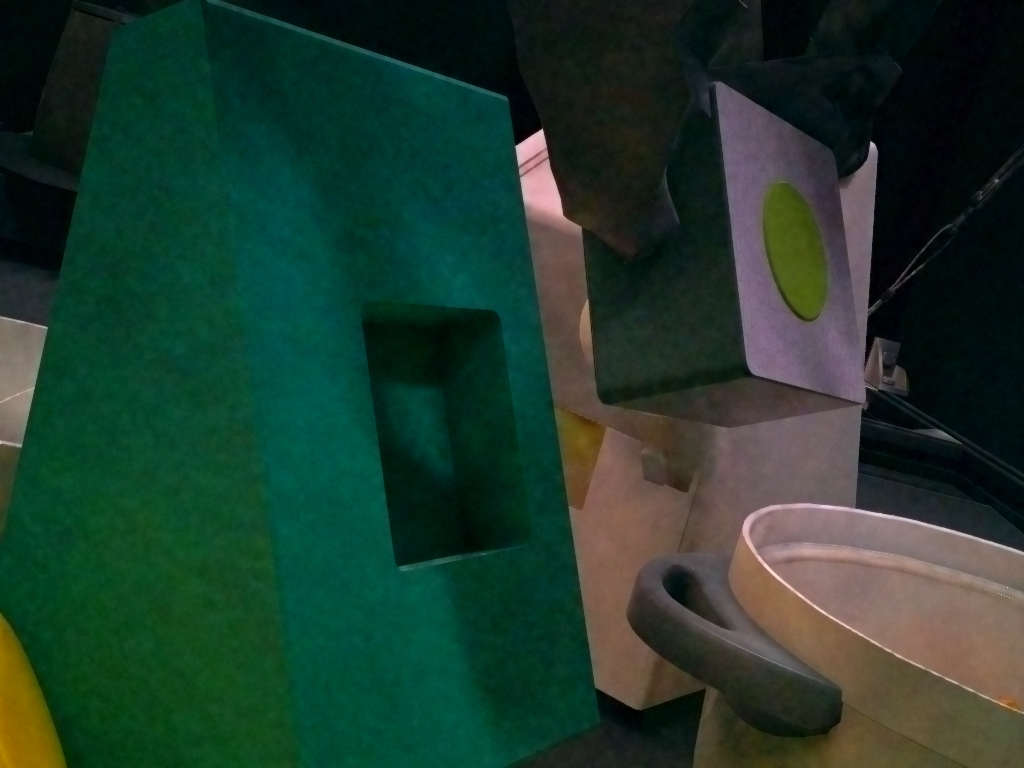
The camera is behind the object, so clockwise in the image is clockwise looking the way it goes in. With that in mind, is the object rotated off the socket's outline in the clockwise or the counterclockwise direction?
It's rotated off in the clockwise direction.

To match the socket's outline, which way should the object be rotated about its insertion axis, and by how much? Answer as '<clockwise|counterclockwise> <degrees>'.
counterclockwise 8

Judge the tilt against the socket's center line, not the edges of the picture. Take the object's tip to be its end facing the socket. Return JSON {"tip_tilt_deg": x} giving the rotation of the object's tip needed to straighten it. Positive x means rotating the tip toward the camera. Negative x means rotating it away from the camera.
{"tip_tilt_deg": 4}

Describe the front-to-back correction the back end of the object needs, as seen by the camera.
Leaning away from the camera

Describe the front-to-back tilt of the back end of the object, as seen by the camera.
Leaning toward the camera

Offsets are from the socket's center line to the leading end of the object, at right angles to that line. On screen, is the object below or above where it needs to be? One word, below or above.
above

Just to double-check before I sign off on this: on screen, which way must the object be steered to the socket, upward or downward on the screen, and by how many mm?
Downward, 14.5 mm

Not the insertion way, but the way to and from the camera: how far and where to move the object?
3.2 mm closer to the camera

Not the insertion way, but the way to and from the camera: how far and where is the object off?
3.2 mm too far from the camera

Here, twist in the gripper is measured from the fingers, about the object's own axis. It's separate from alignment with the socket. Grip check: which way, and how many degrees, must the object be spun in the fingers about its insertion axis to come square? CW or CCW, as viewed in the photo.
CCW 9°
